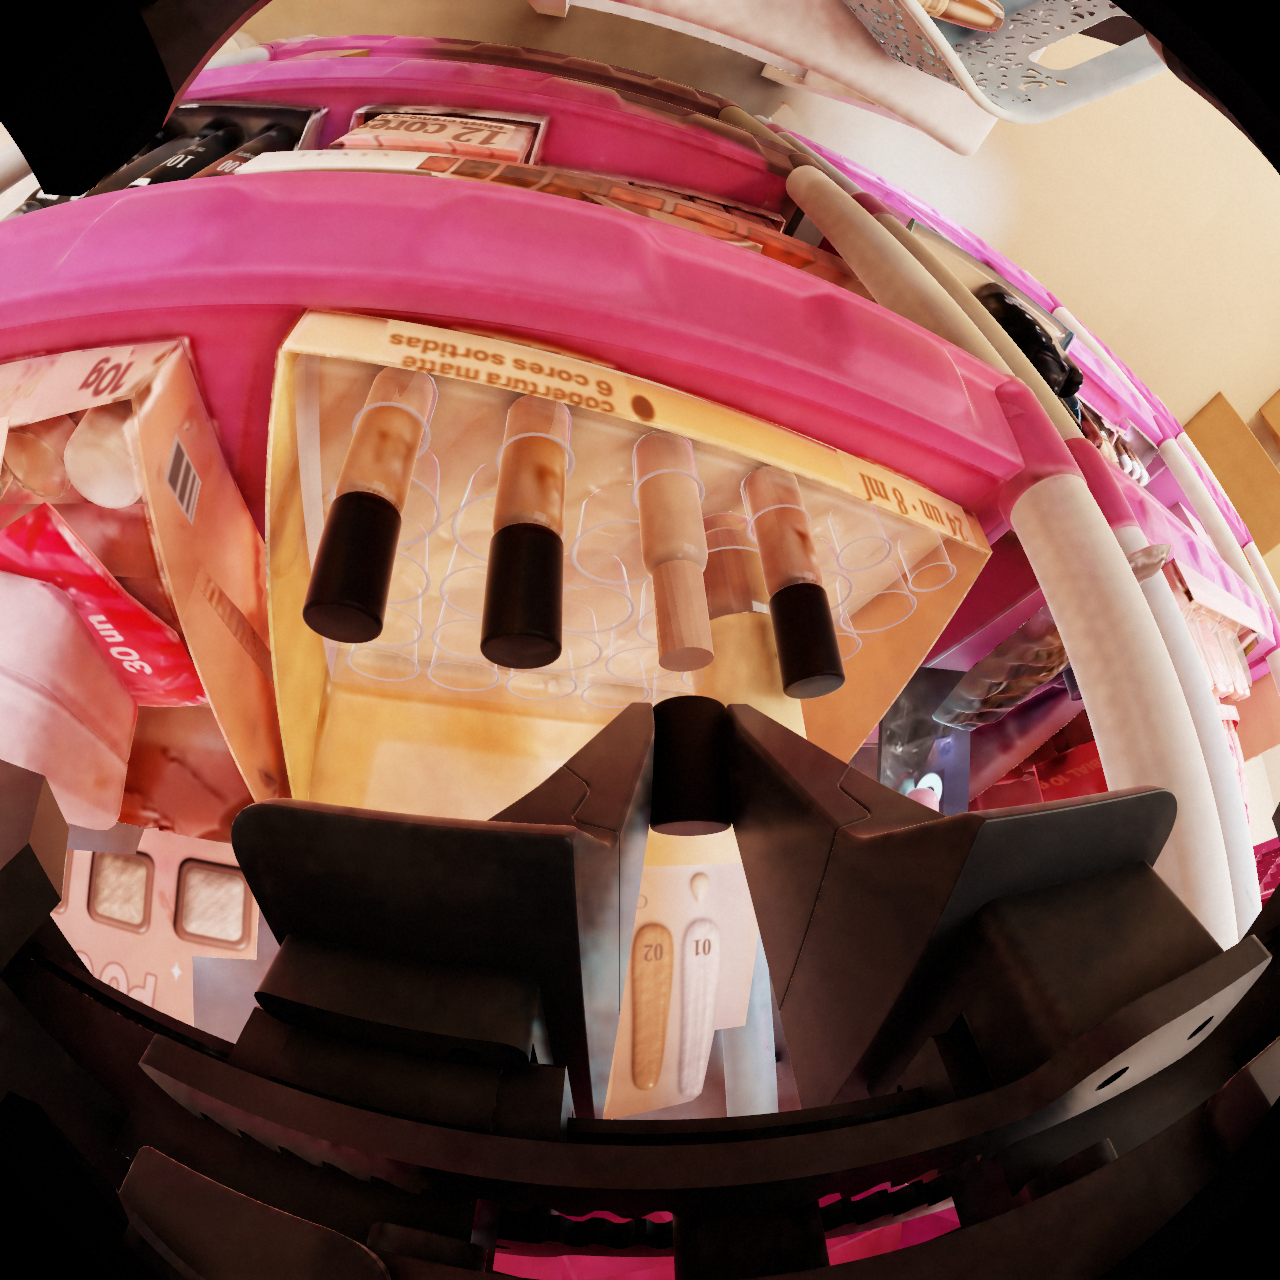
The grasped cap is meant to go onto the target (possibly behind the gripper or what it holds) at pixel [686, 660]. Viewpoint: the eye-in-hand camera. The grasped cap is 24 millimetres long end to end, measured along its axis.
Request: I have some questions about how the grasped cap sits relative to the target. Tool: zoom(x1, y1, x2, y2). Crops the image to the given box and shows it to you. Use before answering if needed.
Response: zoom(580, 580, 860, 860)
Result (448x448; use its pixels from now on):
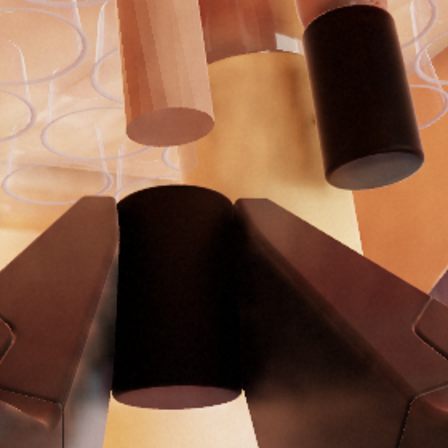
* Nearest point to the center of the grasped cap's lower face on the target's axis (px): (177, 198)
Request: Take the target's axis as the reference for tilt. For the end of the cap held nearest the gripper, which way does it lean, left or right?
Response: left
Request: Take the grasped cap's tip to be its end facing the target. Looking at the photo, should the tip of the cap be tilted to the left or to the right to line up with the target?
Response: To the left.
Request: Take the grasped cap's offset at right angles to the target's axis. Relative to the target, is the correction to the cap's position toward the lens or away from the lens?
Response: Toward the lens
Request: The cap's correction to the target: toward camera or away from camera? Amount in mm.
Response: Toward camera, 3 mm.
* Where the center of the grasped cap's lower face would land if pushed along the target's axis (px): (167, 138)
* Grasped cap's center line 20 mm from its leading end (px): (177, 367)
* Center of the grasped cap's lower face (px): (174, 207)
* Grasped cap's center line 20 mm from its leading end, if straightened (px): (189, 369)
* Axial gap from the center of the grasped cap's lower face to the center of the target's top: 9 mm
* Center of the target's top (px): (169, 128)
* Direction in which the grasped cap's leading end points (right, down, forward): [0.01, -0.86, 0.51]
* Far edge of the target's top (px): (171, 146)
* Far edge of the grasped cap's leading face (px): (176, 230)
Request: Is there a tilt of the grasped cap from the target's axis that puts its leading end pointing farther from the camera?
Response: Yes
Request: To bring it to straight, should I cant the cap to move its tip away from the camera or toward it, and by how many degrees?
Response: Tip toward the camera, 3°
